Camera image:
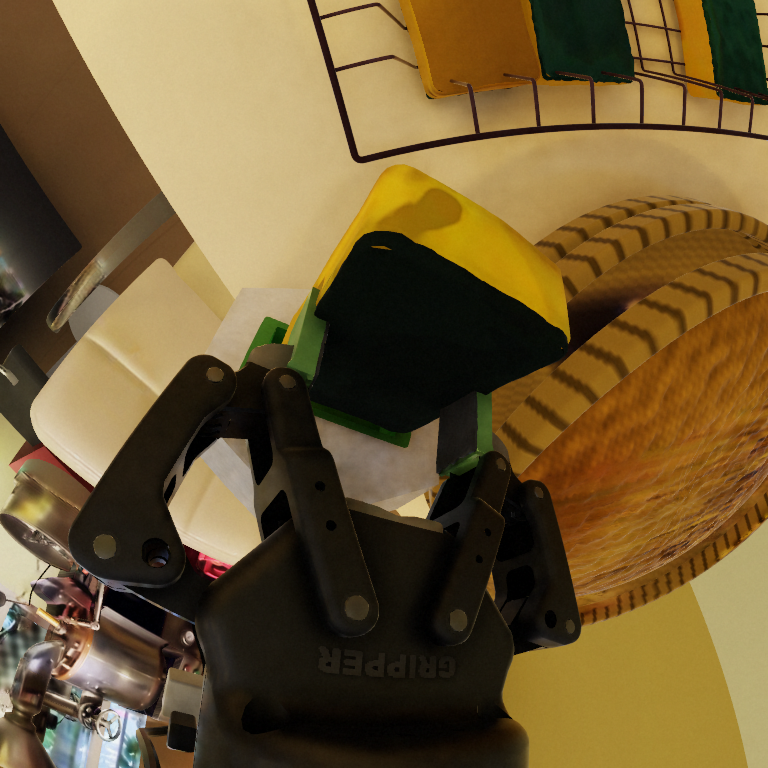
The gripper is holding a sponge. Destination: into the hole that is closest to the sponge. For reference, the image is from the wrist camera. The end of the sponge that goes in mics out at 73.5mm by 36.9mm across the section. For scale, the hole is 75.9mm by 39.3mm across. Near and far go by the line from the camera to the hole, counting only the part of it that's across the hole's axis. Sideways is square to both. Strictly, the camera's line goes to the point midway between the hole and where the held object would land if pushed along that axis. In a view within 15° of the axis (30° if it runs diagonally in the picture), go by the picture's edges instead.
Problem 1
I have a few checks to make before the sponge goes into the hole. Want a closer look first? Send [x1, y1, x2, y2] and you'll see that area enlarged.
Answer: [160, 160, 610, 610]
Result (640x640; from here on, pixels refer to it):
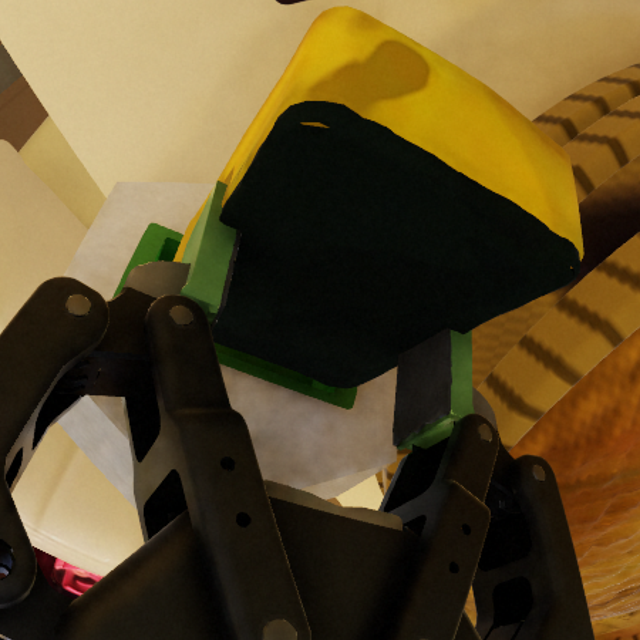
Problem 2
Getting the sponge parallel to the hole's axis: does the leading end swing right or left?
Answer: right
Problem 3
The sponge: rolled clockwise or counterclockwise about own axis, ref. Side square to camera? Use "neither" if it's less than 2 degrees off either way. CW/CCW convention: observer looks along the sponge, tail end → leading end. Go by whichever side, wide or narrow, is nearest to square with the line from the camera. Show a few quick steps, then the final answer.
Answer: Across its leading end, its midline runs from (176, 275) to (346, 345)
Square to the camera, that would run from (201, 242) to (329, 381)
So it's rolled about 28° counterclockwise
Answer: counterclockwise
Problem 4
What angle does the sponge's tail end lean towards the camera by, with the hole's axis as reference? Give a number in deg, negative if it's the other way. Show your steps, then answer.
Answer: Leading end at (265, 312)
50 mm back along its center line: (334, 248)
If it were straight, that would be at (330, 217)
The difference has a component of 20.0 px closer to the camera
At about 2.26 px/mm, that's 20.0 / 2.26 = 8.8 mm
Its tail end leans asin(8.8 / 50) = 10° that way, so its leading end points farther from the camera
Answer: 10
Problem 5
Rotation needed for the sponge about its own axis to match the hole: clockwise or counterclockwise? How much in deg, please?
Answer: 1 degree clockwise
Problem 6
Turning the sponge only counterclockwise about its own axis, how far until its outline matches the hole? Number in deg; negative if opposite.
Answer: -1
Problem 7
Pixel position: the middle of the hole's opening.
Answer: (247, 313)
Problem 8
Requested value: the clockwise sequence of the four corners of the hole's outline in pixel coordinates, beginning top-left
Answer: (164, 235), (346, 310), (336, 395), (129, 317)
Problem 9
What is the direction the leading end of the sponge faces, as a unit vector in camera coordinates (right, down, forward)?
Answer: [-0.46, 0.34, 0.82]
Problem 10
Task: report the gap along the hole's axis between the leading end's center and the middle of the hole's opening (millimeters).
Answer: 6.2
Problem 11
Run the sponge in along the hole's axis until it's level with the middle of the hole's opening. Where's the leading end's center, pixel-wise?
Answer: (258, 321)
